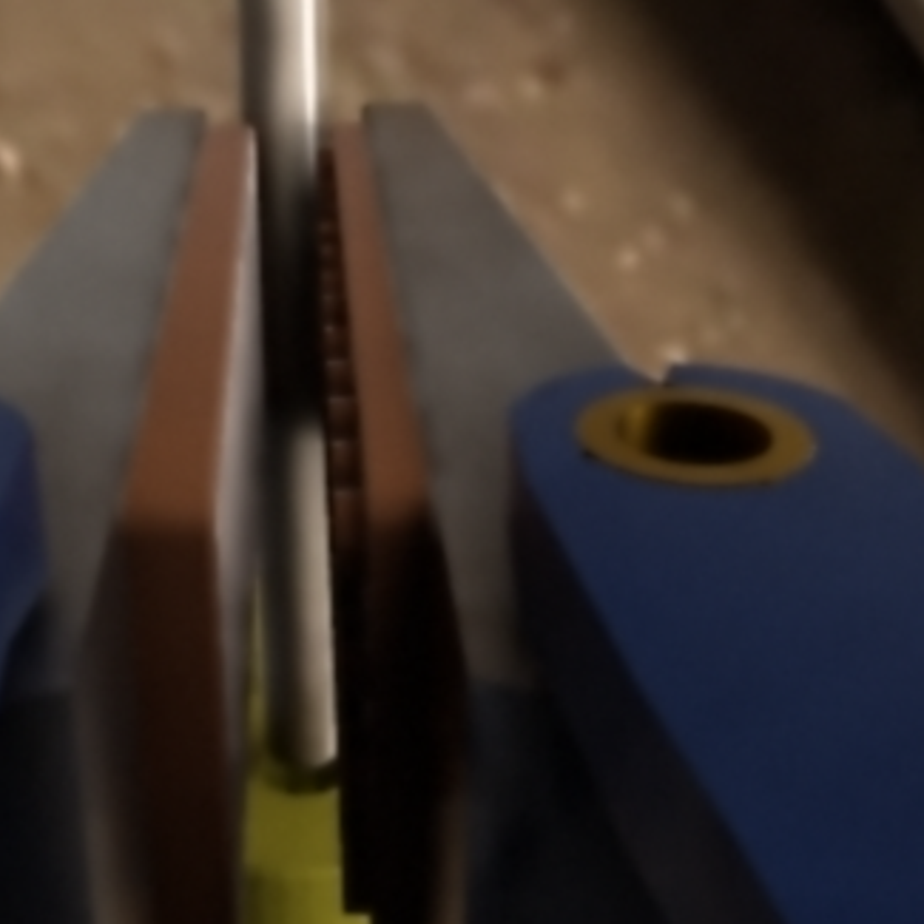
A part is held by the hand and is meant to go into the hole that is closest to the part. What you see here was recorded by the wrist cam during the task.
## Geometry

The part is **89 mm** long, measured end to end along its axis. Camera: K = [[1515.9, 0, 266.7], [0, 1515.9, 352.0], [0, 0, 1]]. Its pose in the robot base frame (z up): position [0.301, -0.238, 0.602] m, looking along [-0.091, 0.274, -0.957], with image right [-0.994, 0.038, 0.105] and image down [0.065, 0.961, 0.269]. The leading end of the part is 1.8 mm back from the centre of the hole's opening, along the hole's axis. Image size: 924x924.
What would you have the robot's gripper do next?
Swing the part's rear end 3 degrees away from the camera, pivoting on its leading end. Then guide it straight in.
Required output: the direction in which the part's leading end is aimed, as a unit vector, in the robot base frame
[0.00, 1.00, -0.06]
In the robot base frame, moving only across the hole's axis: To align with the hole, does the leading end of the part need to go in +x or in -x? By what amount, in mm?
0 mm
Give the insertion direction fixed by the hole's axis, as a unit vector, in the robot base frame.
[0.00, 1.00, 0.00]
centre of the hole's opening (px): [303, 769]
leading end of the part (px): [302, 749]
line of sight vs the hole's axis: 59 degrees
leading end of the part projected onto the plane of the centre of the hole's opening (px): [303, 770]
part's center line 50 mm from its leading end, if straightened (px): [278, 86]
